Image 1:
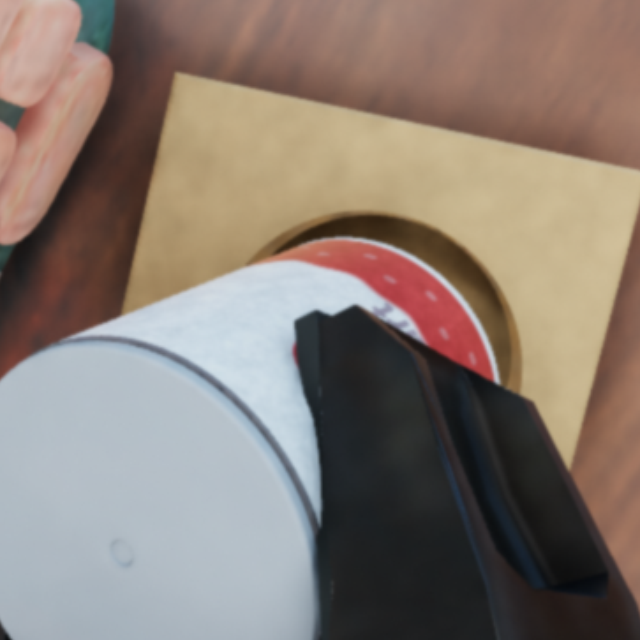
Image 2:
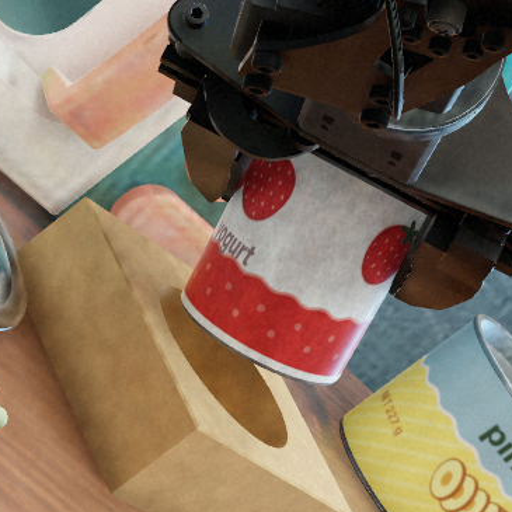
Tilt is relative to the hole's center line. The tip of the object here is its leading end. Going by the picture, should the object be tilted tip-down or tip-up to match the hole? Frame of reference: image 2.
tip-up
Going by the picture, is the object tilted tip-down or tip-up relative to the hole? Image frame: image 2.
tip-down
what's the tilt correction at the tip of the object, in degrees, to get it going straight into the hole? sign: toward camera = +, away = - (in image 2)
+3.0°
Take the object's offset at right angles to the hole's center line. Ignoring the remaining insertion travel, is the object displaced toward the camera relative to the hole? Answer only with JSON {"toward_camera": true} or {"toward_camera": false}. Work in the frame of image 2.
{"toward_camera": true}
